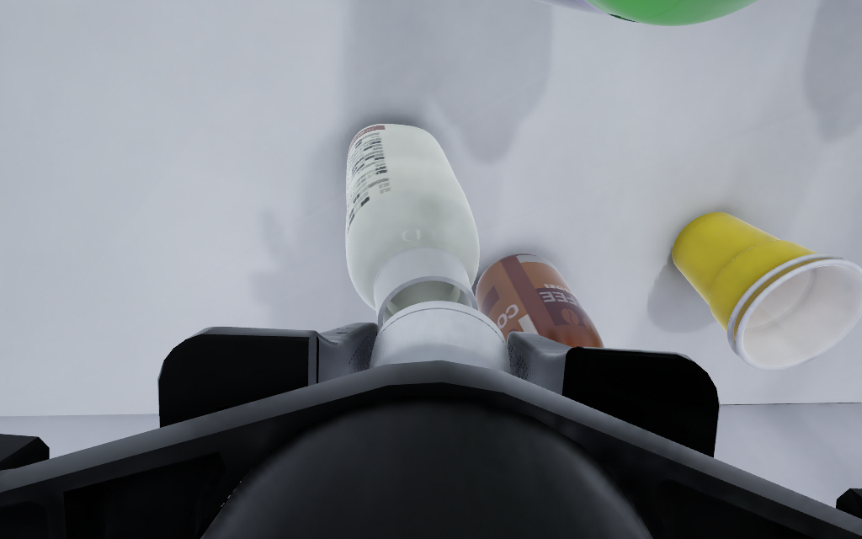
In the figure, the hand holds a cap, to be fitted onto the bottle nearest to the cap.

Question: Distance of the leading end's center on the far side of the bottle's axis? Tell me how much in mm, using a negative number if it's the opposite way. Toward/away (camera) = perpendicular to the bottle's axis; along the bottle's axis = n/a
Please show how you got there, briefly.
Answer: Leading end at x=440, y=359, bottle at x=428, y=319
Gap along the axis ≈ 22.7 mm
Pushed straight on, it lands at x=429, y=312
Its miss has a component of 6.3 px to the near side
Scale that way ≈ 2.45 px/mm
Offset = 6.3 / 2.45 = 2.6 mm
Answer: -2.6

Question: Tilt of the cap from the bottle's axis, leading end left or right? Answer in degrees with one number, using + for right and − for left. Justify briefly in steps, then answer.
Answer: Leading end at x=440, y=359
10 mm back along its center line: x=439, y=382
If it were straight, that would be at x=446, y=383
The difference has a component of 6.8 px left
At about 3.72 px/mm, that's 6.8 / 3.72 = 1.8 mm
Its tail end leans asin(1.8 / 10) = 10° that way, so its leading end points right
Answer: +10

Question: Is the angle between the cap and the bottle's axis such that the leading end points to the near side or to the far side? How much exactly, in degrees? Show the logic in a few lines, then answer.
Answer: If it were straight, the cap would be seen about 43° from end-on
It's seen about 38° from end-on
Its tail end leans 43 - 38 = 5° to the near side, so its leading end points to the far side
Answer: 5° to the far side

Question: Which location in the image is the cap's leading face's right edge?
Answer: x=508, y=350

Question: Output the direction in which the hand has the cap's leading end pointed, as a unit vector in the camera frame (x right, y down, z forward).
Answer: [0.06, -0.46, 0.89]

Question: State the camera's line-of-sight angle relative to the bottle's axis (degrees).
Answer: 38

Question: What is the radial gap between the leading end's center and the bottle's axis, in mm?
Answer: 2.7
